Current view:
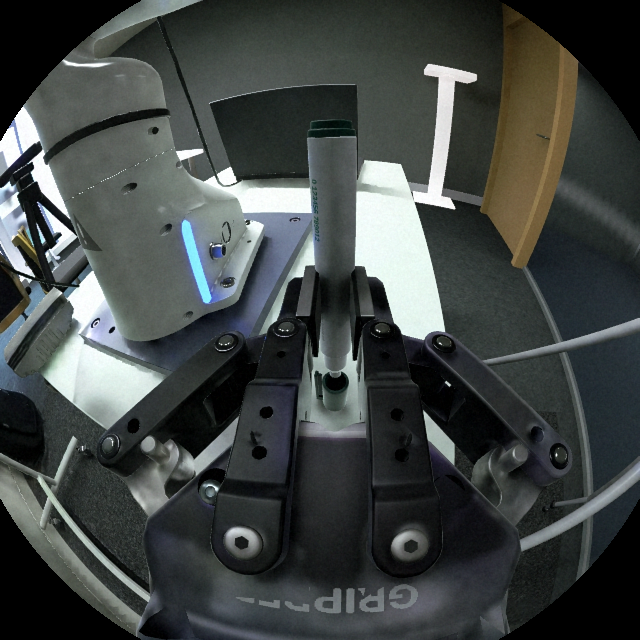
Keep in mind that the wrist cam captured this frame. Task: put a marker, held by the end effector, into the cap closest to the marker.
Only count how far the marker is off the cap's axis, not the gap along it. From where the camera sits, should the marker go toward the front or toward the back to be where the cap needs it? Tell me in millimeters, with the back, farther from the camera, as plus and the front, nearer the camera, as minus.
-2 mm
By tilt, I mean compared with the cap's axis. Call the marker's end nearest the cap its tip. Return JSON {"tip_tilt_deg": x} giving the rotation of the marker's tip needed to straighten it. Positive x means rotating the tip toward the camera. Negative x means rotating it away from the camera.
{"tip_tilt_deg": -5}
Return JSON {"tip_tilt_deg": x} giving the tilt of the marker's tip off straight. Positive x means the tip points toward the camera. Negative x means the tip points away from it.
{"tip_tilt_deg": 5}
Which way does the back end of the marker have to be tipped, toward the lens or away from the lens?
Toward the lens
